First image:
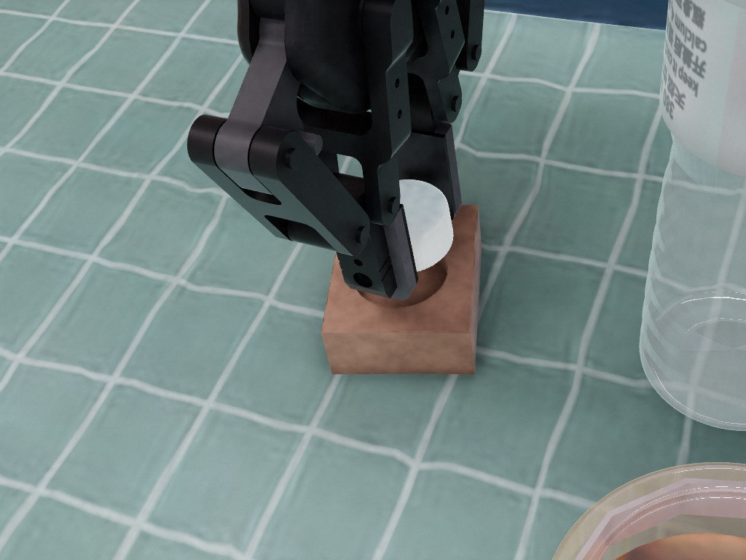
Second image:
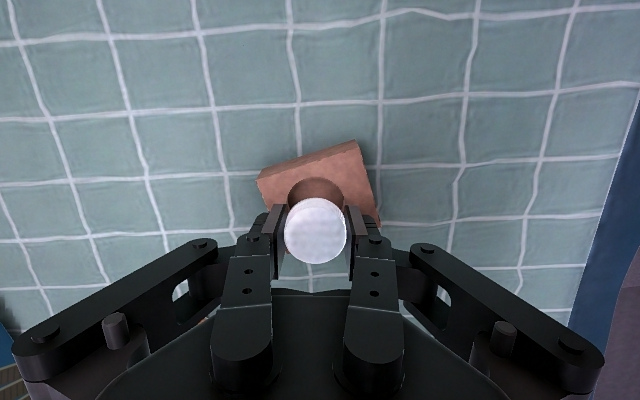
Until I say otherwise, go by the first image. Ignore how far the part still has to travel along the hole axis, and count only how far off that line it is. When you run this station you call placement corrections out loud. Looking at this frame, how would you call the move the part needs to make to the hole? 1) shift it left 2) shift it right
1
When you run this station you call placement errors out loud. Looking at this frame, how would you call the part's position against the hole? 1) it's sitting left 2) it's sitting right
2
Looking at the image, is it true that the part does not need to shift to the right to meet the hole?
Yes
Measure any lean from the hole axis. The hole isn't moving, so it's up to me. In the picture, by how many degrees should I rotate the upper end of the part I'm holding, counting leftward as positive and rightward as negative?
-2°
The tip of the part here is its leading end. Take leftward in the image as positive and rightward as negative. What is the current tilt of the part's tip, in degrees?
-2°
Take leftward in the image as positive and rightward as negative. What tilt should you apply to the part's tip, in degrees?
2°
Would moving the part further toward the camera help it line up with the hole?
No
